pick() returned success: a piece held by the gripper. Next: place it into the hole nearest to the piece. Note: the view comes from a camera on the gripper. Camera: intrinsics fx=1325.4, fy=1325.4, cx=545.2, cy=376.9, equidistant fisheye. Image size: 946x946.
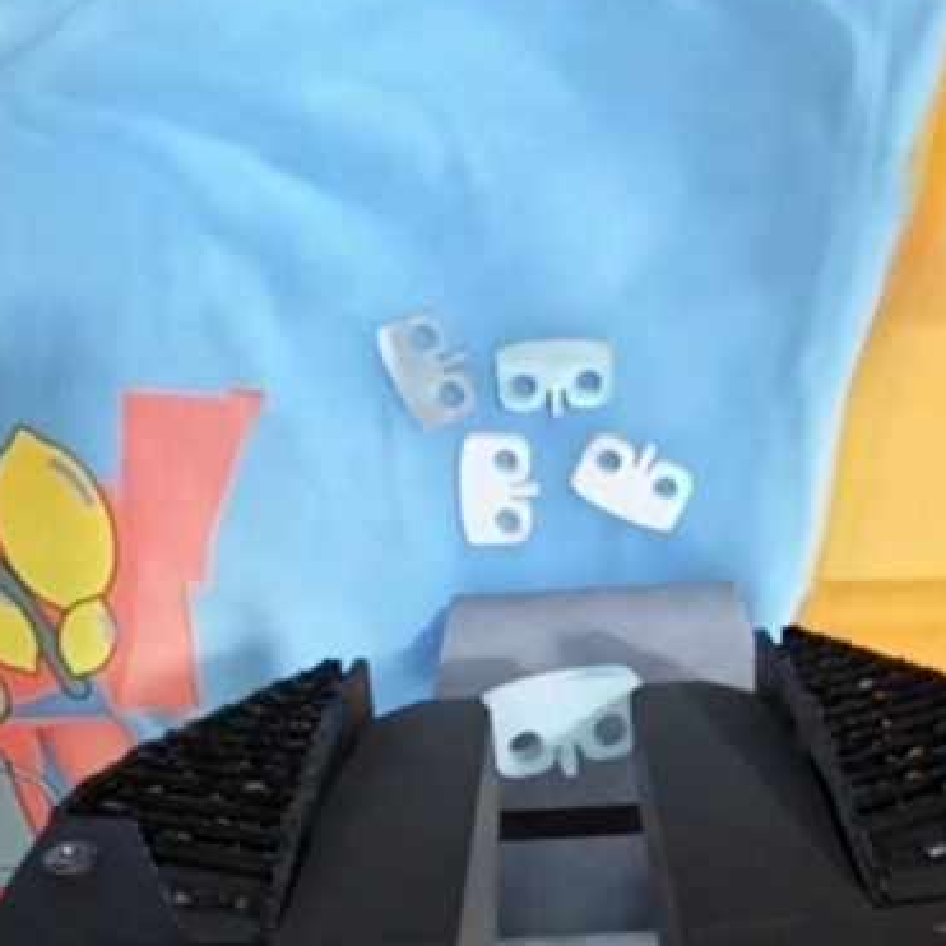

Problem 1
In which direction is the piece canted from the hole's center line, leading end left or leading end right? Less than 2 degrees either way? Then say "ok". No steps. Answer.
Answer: ok
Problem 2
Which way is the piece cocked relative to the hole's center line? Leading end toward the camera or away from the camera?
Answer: toward
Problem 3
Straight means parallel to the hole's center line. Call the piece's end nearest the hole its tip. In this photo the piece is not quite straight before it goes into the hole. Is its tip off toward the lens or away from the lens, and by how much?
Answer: Toward the lens, 3°
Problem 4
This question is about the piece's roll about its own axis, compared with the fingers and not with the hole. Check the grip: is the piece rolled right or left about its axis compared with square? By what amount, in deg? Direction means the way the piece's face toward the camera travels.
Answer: right, 15 degrees
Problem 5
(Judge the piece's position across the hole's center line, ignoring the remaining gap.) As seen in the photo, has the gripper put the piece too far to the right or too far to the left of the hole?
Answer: It has put it too far to the right.
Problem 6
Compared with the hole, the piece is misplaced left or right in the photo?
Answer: Right
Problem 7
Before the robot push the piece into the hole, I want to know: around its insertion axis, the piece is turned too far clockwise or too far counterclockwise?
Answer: Too far counterclockwise
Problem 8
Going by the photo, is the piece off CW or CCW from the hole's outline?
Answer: It's off 17° CCW.
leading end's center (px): [567, 769]
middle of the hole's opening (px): [554, 823]
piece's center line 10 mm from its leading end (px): [561, 695]
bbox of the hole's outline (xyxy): [465, 802, 644, 843]
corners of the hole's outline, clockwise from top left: [469, 811], [641, 802], [644, 834], [465, 843]
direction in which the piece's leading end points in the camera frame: [0.07, 0.97, 0.22]
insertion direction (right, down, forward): [0.08, 0.96, 0.28]
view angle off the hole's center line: 55 degrees
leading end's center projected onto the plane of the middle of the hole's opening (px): [571, 823]
